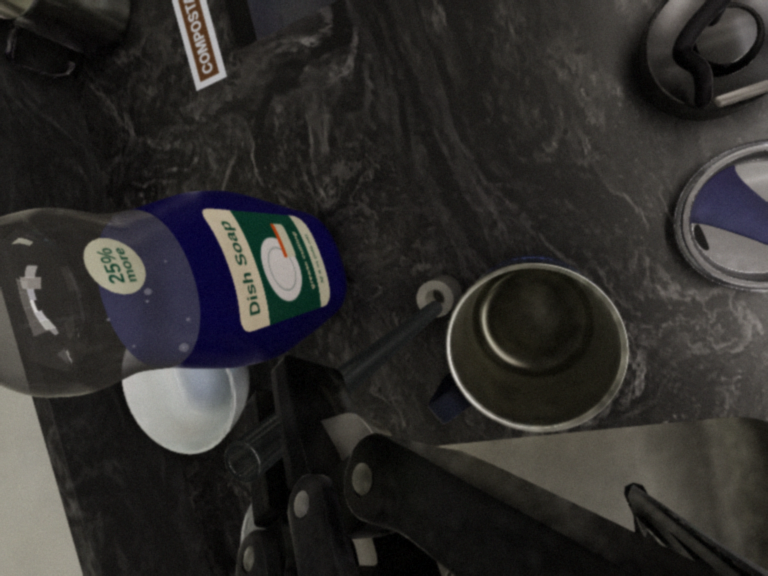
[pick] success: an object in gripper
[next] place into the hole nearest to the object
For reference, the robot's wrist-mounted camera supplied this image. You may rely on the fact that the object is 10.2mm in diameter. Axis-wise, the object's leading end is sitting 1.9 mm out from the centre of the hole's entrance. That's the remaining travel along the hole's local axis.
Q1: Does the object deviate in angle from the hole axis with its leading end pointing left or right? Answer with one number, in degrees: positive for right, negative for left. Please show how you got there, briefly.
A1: Leading end at (435, 308)
50 mm back along its center line: (417, 322)
If it were straight, that would be at (417, 321)
The difference has a component of 0.7 px left
At about 1.69 px/mm, that's 0.7 / 1.69 = 0.4 mm
Its tail end leans asin(0.4 / 50) = 0° that way
Answer: 0

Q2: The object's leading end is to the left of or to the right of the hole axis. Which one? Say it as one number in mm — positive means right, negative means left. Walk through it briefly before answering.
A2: Leading end at (435, 308), hole at (434, 298)
Gap along the axis ≈ 1.9 mm
Pushed straight in, it lands at (435, 307)
Its miss has a component of 1.3 px right
Scale that way ≈ 1.43 px/mm
Offset = 1.3 / 1.43 = 0.9 mm
Answer: +0.9

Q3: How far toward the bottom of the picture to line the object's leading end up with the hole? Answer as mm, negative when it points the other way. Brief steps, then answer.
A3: Leading end at (435, 308), hole at (434, 298)
Gap along the axis ≈ 1.9 mm
Pushed straight in, it lands at (435, 307)
Its miss has a component of 8.5 px toward the bottom of the picture
Scale that way ≈ 1.43 px/mm
Offset = 8.5 / 1.43 = 5.9 mm
Answer: -5.9

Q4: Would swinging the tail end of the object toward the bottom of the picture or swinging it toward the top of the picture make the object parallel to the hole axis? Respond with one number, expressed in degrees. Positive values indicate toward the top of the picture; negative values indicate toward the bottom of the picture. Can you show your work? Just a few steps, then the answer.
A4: Leading end at (435, 308)
50 mm back along its center line: (417, 322)
If it were straight, that would be at (417, 321)
The difference has a component of 0.8 px toward the bottom of the picture
At about 1.7 px/mm, that's 0.8 / 1.7 = 0.5 mm
Its tail end leans asin(0.5 / 50) = 1° that way, so its leading end points toward the top of the picture
Answer: +1
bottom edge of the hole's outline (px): (434, 308)
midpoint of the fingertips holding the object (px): (294, 388)
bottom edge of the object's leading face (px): (435, 315)
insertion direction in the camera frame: [0.31, -0.12, 0.94]
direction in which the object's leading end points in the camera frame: [0.32, -0.13, 0.94]
